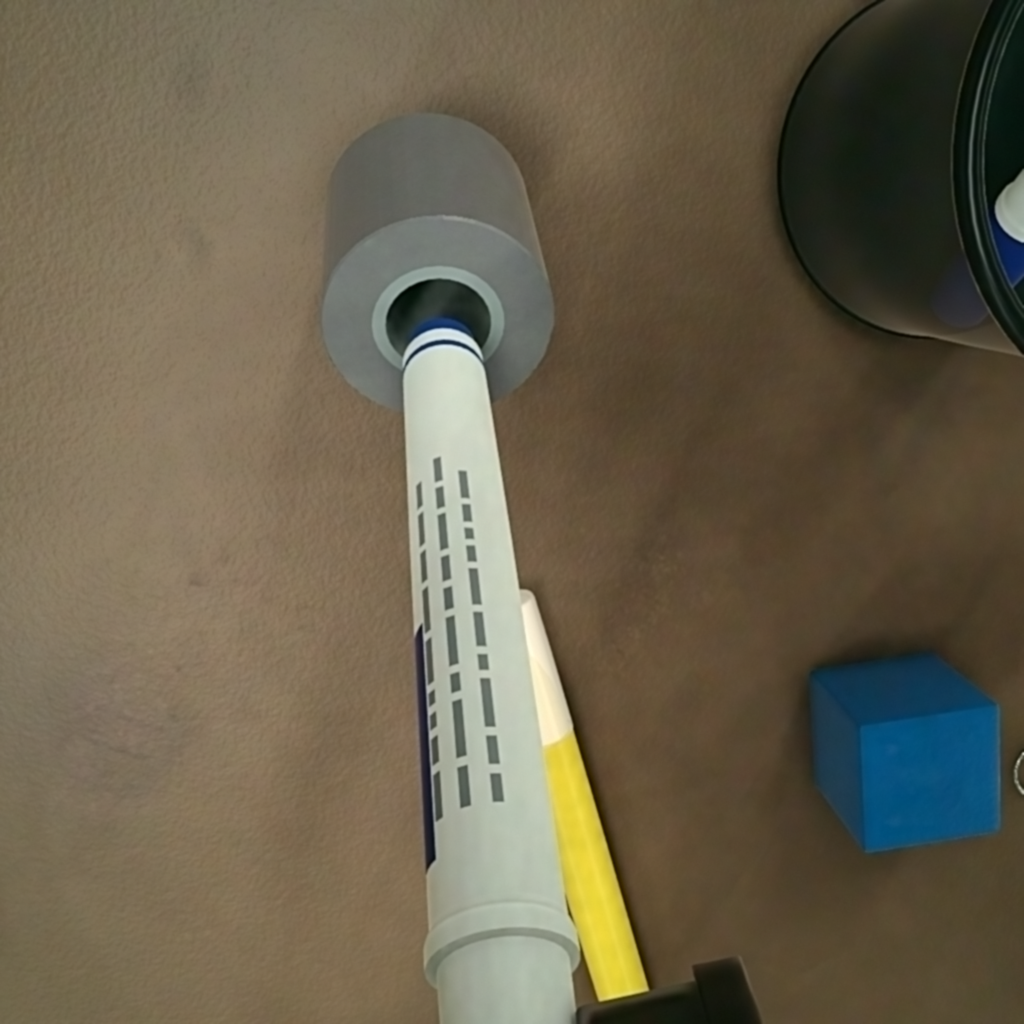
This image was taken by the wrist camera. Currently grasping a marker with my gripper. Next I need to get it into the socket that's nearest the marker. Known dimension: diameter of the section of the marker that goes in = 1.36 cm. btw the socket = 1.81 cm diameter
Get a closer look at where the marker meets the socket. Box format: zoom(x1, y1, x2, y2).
zoom(280, 190, 640, 550)
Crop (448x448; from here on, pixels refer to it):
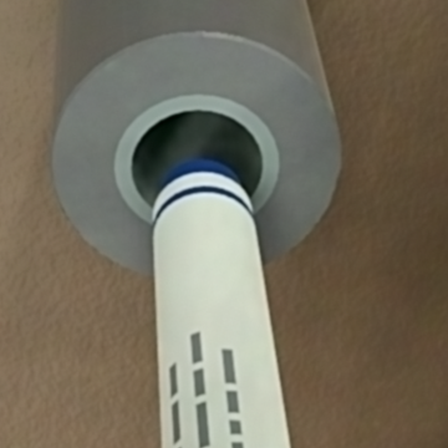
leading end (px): (200, 193)
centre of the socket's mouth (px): (197, 168)
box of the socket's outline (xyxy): [131, 110, 262, 221]
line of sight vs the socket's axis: 33°
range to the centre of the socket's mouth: 18.6 cm
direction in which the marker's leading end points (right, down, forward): [-0.10, -0.67, 0.74]
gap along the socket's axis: 2.6 mm
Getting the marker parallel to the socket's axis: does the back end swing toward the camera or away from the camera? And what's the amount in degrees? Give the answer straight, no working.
away, 1°
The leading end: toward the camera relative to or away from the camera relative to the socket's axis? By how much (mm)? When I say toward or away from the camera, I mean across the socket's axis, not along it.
away, 2.5 mm
